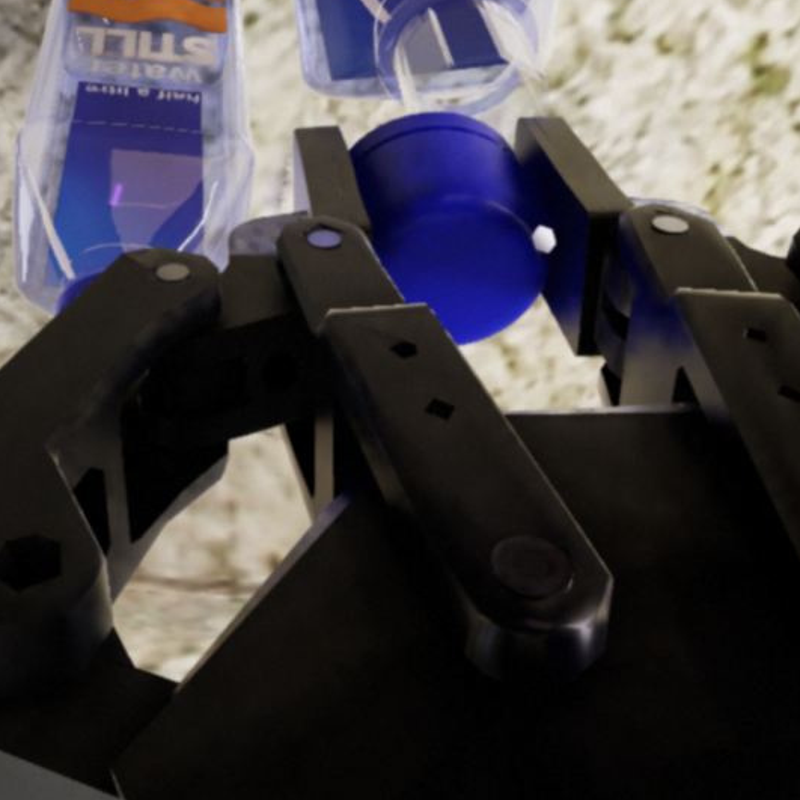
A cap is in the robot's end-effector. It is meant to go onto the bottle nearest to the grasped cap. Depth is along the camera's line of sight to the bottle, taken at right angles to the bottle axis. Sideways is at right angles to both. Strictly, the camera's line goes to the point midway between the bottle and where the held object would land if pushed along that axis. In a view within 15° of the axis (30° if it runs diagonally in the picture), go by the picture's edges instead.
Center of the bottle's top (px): (481, 112)
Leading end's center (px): (424, 191)
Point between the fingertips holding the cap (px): (422, 183)
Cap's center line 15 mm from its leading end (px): (441, 250)
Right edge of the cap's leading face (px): (517, 162)
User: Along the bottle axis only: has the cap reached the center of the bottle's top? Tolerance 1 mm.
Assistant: No
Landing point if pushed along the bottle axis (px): (405, 124)
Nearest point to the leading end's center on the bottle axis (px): (507, 179)
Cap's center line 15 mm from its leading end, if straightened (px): (442, 252)
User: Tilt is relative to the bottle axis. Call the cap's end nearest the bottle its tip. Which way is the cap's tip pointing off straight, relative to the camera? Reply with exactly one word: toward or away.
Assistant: away
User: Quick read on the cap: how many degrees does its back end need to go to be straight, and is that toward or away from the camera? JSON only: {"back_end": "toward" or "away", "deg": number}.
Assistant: {"back_end": "away", "deg": 1.8}
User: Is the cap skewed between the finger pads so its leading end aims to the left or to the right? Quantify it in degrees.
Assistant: 0.6° right
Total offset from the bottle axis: 13.7 mm
